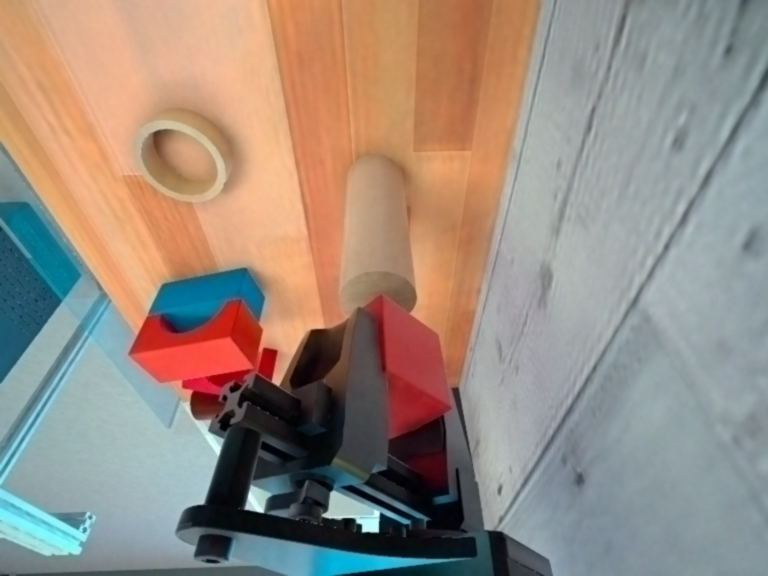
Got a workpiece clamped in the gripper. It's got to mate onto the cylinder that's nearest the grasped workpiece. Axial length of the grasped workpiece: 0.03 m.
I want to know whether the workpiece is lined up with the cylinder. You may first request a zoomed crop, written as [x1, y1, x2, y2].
[280, 210, 470, 400]
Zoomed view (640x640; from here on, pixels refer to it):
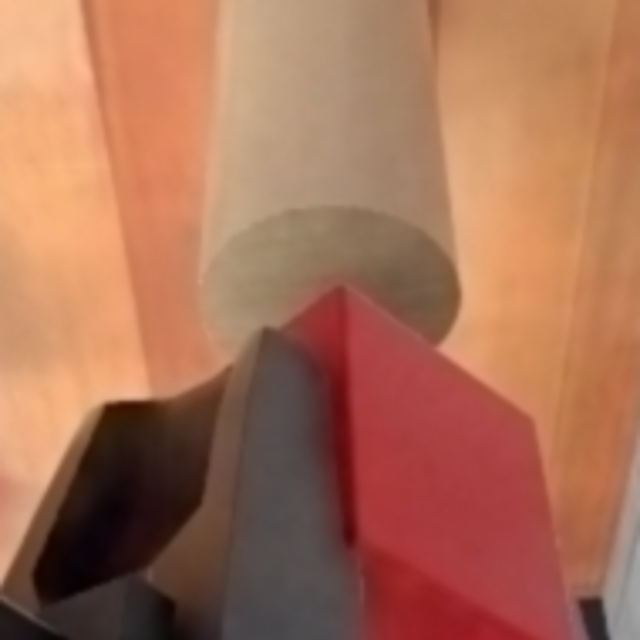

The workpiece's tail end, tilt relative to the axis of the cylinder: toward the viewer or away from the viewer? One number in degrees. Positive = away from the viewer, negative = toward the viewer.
-2.0

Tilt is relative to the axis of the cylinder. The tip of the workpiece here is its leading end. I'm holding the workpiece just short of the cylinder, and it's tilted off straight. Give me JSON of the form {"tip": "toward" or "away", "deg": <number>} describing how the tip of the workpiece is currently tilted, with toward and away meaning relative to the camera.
{"tip": "away", "deg": 2.0}

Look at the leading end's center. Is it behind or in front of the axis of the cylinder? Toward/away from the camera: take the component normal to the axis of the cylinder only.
behind

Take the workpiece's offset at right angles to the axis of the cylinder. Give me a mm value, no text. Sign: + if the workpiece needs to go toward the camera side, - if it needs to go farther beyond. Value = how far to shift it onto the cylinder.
3
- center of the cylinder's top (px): (329, 303)
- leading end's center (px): (339, 421)
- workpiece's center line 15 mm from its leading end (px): (345, 539)
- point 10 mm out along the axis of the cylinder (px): (331, 371)
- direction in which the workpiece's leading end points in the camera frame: [-0.04, -0.67, 0.74]

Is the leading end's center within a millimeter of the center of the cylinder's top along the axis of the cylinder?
no
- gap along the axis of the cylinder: 14 mm
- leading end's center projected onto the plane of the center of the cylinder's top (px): (336, 324)
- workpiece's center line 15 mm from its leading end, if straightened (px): (342, 542)
